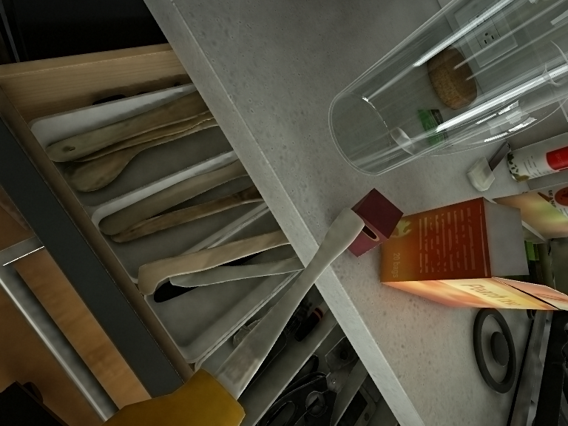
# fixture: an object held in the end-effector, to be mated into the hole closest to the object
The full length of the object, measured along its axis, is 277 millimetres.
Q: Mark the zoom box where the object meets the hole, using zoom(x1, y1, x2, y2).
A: zoom(270, 160, 400, 290)
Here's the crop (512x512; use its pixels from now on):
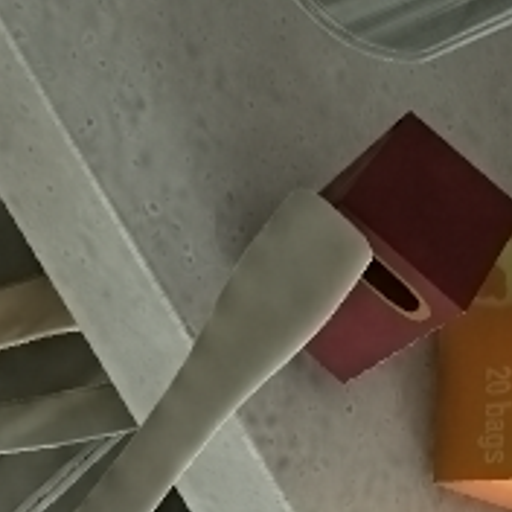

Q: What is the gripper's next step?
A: Tilt the object's back end 6° farther from the camera, pivoting on its leading end. Move the object 14 mm right and 14 mm farther from the camera. Then push it straight in.

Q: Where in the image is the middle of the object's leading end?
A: (335, 219)

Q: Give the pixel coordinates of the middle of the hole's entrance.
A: (376, 274)

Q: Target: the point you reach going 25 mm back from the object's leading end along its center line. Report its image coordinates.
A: (286, 285)

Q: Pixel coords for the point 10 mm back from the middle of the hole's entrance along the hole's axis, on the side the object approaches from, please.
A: (357, 302)

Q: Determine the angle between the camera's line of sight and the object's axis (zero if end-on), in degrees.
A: 41

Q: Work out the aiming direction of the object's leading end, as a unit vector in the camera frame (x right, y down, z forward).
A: [0.56, -0.53, 0.64]

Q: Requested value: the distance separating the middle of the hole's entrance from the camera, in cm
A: 26.1 cm

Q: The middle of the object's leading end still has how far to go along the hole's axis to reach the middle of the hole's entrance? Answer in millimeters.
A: 6 mm

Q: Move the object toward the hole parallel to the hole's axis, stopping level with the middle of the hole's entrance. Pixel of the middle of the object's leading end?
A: (347, 203)
